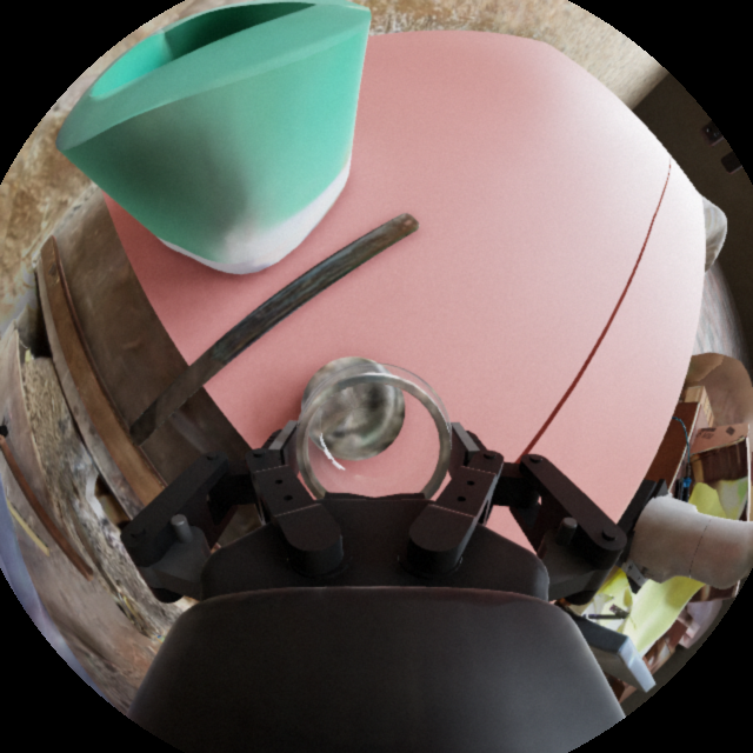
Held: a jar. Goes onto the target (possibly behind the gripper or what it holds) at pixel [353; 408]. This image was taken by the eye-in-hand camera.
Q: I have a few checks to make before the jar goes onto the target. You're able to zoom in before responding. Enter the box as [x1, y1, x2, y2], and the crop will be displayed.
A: [290, 330, 470, 510]
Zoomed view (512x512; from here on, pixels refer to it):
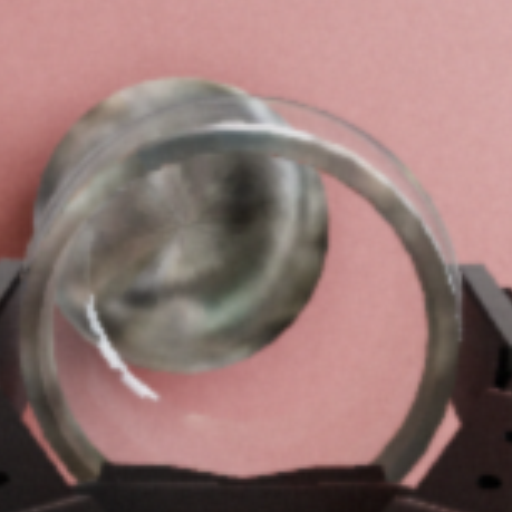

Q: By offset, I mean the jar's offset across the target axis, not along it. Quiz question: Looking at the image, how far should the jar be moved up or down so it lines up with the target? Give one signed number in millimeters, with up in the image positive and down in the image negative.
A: +10.9 mm

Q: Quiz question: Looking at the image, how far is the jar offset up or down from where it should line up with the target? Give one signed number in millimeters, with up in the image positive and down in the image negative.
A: -10.9 mm

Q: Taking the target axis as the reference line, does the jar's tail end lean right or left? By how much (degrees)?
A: 7 degrees left

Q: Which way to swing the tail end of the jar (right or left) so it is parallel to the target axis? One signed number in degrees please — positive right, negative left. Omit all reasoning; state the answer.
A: 7

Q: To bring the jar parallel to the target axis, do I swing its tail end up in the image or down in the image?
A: Up

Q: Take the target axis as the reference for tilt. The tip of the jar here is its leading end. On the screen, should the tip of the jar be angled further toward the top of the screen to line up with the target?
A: No

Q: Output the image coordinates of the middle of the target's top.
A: (182, 225)

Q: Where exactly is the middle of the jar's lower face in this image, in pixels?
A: (243, 274)

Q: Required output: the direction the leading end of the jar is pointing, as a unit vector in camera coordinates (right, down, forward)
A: [0.01, -0.02, 1.00]

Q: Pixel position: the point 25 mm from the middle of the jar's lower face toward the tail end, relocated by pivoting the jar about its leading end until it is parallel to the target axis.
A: (257, 284)

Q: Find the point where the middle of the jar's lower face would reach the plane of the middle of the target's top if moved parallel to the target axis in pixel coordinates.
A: (239, 272)
